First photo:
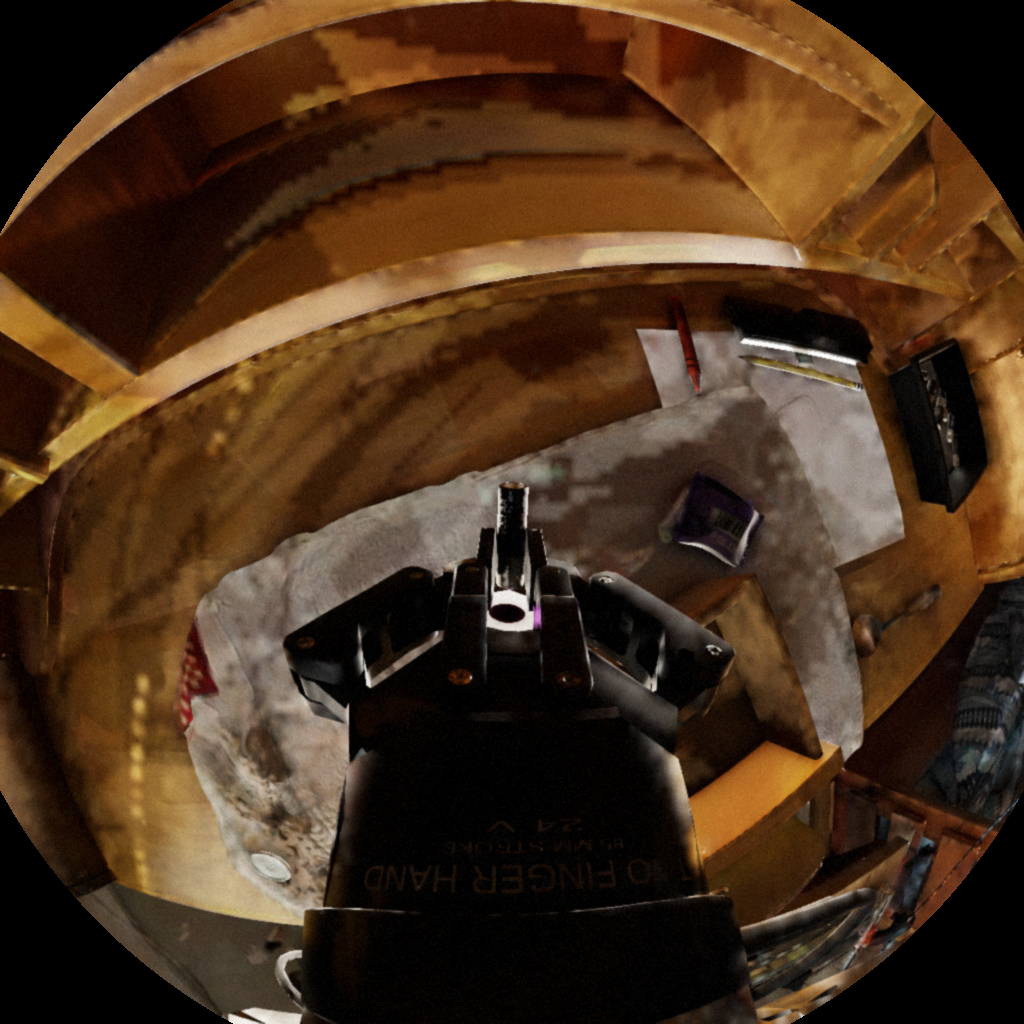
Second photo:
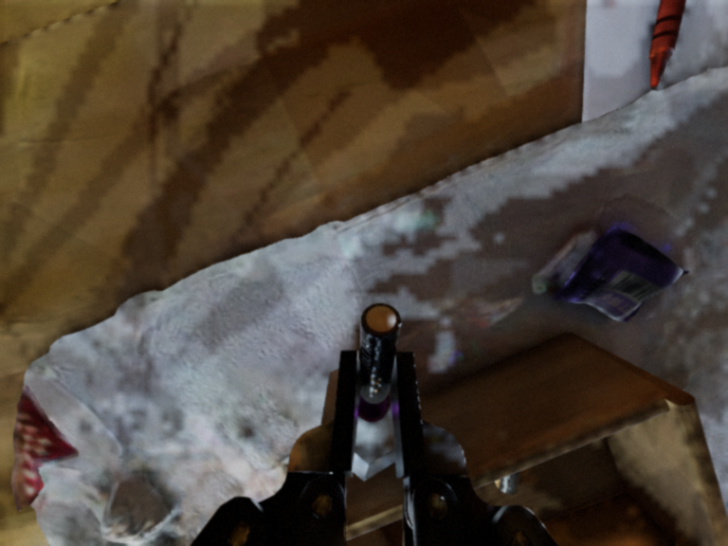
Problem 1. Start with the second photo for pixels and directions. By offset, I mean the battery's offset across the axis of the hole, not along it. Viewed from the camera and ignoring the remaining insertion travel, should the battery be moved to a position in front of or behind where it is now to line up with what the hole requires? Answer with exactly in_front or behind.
behind
